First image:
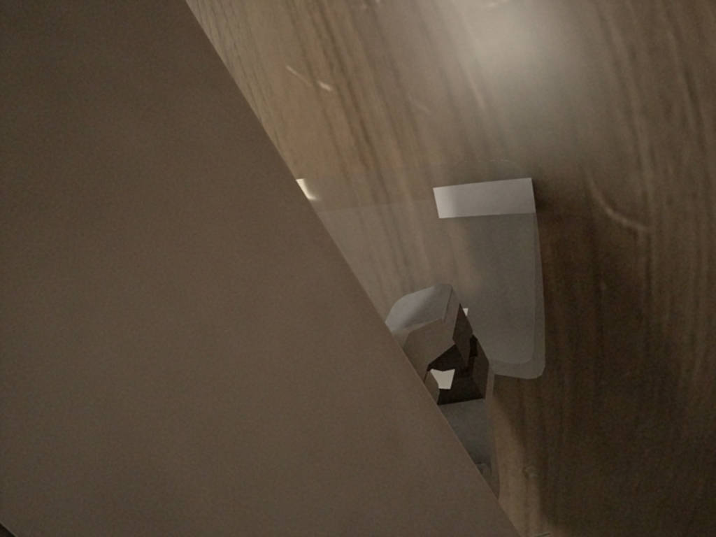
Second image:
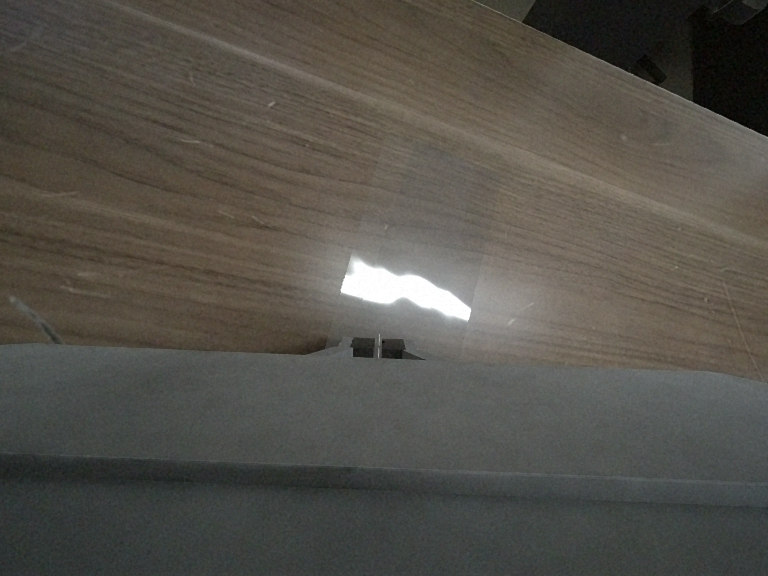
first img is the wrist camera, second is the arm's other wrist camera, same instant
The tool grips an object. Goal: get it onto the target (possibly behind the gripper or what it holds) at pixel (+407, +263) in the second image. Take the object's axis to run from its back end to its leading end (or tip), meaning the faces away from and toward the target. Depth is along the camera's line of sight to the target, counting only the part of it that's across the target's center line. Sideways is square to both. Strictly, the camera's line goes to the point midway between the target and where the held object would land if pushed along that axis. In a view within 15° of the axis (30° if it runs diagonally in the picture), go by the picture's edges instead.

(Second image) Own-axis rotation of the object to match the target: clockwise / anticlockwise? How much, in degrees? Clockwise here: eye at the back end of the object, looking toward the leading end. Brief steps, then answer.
Across its leading end, its midline runs from (379, 248) to (476, 284)
Matched to the target, that would run from (378, 251) to (476, 281)
So it's rolled about 4° clockwise
So: 4° anticlockwise

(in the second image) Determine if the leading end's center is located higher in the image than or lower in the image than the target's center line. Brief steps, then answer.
Leading end at (429, 267), target at (407, 263)
Gap along the axis ≈ 2.6 mm
Pushed straight on, it lands at (427, 268)
Its miss has a component of 4.1 px toward the bottom of the picture
Scale that way ≈ 1.72 px/mm
Offset = 4.1 / 1.72 = 2.4 mm
So: lower

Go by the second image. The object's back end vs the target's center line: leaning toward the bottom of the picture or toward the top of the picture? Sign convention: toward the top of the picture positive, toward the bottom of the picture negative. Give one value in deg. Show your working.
Leading end at (429, 267)
30 mm back along its center line: (455, 251)
If it were straight, that would be at (454, 252)
The difference has a component of 1.1 px toward the top of the picture
At about 2.17 px/mm, that's 1.1 / 2.17 = 0.5 mm
Its back end leans asin(0.5 / 30) = 1° that way, so its leading end points toward the bottom of the picture
So: 1

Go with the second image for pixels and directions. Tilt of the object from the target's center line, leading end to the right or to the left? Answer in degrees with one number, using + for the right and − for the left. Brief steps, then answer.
Leading end at (429, 267)
30 mm back along its center line: (455, 251)
If it were straight, that would be at (454, 252)
The difference has a component of 0.8 px to the right
At about 2.06 px/mm, that's 0.8 / 2.06 = 0.4 mm
Its back end leans asin(0.4 / 30) = 1° that way, so its leading end points to the left
So: -1
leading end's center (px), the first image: (328, 255)
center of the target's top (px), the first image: (342, 282)
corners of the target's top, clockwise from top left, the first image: (222, 220), (532, 176), (546, 382), (261, 327)
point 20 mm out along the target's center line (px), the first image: (306, 305)
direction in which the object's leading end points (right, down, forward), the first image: [0.63, -0.38, 0.68]
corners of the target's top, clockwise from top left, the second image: (385, 129), (480, 165), (432, 415), (312, 390)
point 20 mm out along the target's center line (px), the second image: (419, 253)
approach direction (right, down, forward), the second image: [-0.20, 0.14, 0.97]
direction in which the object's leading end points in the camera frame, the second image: [-0.21, 0.15, 0.96]
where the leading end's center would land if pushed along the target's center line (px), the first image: (333, 253)

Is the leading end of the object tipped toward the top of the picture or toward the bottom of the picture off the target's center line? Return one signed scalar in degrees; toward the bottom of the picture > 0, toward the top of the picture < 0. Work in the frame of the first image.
1
